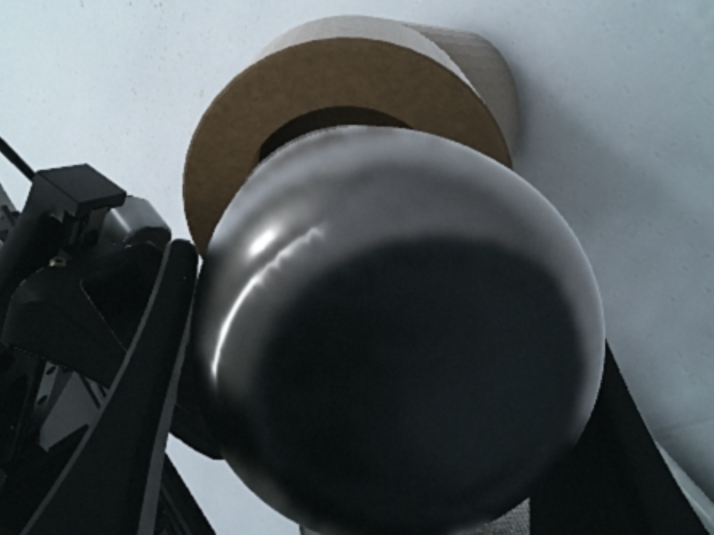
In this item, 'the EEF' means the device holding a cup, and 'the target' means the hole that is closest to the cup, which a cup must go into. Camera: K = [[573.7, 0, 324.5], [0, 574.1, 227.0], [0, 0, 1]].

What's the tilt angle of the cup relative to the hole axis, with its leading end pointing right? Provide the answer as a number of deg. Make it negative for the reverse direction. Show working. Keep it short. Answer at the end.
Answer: Leading end at (350, 255)
50 mm back along its center line: (389, 330)
If it were straight, that would be at (345, 380)
The difference has a component of 40.1 px right
At about 5.24 px/mm, that's 40.1 / 5.24 = 7.7 mm
Its rear end leans asin(7.7 / 50) = 9° that way, so its leading end points left
=> -9
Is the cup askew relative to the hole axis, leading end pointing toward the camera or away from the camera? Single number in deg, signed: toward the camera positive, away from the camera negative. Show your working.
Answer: Leading end at (350, 255)
50 mm back along its center line: (389, 330)
If it were straight, that would be at (345, 380)
The difference has a component of 46.7 px toward the camera
At about 4.16 px/mm, that's 46.7 / 4.16 = 11.2 mm
Its rear end leans asin(11.2 / 50) = 13° that way, so its leading end points away from the camera
=> -13
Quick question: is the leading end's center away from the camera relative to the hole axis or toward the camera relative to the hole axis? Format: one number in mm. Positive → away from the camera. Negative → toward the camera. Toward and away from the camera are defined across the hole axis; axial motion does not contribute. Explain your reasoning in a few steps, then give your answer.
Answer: Leading end at (350, 255), hole at (345, 209)
Gap along the axis ≈ 50.7 mm
Pushed straight in, it lands at (353, 184)
Its miss has a component of 25.6 px toward the camera
Scale that way ≈ 2.59 px/mm
Offset = 25.6 / 2.59 = 9.9 mm
=> -9.9
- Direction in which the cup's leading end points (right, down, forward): [-0.10, -0.24, 0.97]
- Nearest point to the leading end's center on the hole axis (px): (340, 285)
